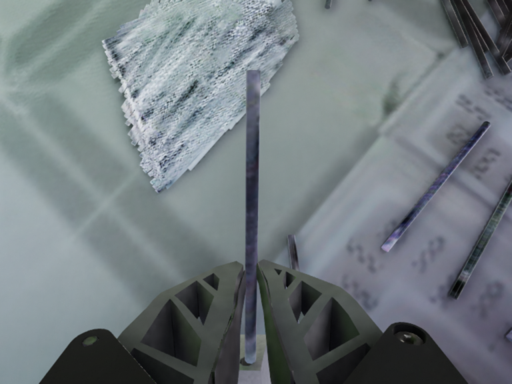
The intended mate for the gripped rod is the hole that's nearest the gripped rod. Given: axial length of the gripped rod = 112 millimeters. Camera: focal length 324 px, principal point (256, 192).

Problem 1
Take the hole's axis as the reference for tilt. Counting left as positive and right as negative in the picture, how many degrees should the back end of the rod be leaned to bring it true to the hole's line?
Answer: 6°

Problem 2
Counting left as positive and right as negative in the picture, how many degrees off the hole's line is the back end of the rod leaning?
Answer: -6°

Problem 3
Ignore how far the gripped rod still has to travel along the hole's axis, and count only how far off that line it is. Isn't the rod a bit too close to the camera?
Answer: Yes

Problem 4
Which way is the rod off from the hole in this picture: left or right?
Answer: right

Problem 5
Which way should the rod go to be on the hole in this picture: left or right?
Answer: left

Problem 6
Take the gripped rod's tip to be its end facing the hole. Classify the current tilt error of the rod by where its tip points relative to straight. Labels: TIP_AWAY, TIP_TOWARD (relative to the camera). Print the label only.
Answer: TIP_AWAY

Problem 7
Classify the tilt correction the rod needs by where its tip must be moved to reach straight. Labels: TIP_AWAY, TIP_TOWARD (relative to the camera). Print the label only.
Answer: TIP_TOWARD
